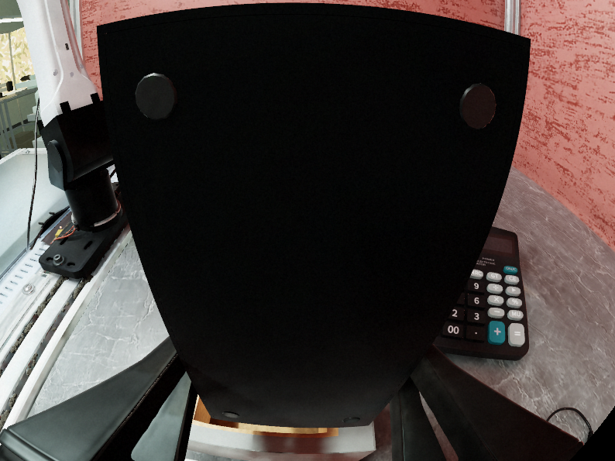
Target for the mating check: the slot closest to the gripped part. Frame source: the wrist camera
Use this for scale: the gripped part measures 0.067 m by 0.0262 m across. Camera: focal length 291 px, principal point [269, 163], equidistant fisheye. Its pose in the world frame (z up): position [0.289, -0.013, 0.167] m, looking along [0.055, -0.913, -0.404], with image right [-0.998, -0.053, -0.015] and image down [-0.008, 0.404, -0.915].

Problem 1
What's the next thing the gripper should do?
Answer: Shift the gripped part 14.5 mm left and 6.3 mm away from the camera. Then guide it straight in.
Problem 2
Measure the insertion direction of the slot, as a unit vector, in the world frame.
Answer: [0.00, 0.00, -1.00]
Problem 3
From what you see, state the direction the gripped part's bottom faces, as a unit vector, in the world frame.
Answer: [0.00, 0.03, -1.00]
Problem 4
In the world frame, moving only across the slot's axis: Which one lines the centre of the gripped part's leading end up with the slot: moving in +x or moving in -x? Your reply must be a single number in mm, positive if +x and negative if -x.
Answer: 14.8
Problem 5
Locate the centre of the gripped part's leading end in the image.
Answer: [292, 402]
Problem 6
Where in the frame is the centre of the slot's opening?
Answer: [261, 408]
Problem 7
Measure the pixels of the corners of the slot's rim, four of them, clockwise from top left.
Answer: [204, 378], [326, 388], [327, 433], [192, 420]
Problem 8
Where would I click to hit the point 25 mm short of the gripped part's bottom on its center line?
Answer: [294, 381]
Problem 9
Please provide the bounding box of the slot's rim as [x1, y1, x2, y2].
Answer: [192, 378, 327, 433]
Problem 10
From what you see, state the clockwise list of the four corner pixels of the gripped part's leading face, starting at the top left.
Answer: [222, 372], [364, 378], [368, 425], [211, 418]
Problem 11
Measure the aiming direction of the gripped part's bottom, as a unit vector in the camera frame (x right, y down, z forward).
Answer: [0.01, 0.92, 0.38]
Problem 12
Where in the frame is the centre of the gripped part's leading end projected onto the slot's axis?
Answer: [259, 390]
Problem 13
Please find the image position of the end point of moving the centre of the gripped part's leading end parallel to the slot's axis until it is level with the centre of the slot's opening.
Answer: [289, 418]
